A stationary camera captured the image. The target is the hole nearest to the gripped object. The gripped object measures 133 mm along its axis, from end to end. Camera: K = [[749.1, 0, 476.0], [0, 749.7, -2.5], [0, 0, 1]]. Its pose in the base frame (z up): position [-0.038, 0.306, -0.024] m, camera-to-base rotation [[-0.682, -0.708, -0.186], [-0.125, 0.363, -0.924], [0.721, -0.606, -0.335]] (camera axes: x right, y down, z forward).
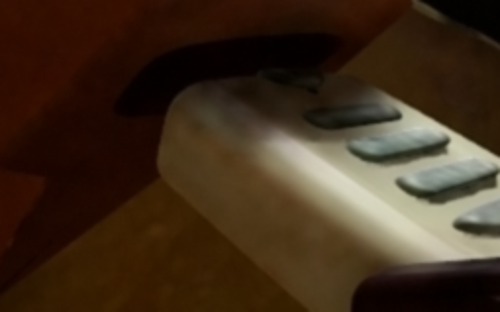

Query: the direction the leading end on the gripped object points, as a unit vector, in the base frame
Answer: [0.74, -0.46, -0.48]

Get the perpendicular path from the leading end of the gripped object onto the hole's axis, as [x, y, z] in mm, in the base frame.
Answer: [0.0, 0.1, 0.8]

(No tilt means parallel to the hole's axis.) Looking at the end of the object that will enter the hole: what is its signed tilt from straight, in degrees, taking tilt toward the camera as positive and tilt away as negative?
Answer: -22°

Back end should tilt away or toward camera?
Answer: away

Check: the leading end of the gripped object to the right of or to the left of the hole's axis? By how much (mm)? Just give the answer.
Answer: 0.6 mm left

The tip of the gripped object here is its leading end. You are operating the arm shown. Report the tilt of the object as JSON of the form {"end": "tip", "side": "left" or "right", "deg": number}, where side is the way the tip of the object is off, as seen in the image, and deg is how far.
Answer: {"end": "tip", "side": "left", "deg": 19}

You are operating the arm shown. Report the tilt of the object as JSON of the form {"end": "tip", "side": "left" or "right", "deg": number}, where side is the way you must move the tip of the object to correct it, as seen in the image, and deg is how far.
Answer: {"end": "tip", "side": "right", "deg": 19}

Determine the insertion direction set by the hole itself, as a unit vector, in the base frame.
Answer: [0.89, -0.46, 0.00]

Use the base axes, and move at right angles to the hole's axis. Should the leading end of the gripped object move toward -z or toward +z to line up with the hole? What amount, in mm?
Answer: 0.8 mm +z
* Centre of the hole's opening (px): [240, 72]
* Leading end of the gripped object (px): [262, 118]
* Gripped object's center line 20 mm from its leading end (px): [339, 173]
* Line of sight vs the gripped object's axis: 54°
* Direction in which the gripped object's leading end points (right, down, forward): [-0.80, -0.40, 0.45]
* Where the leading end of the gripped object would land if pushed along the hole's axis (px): [238, 75]
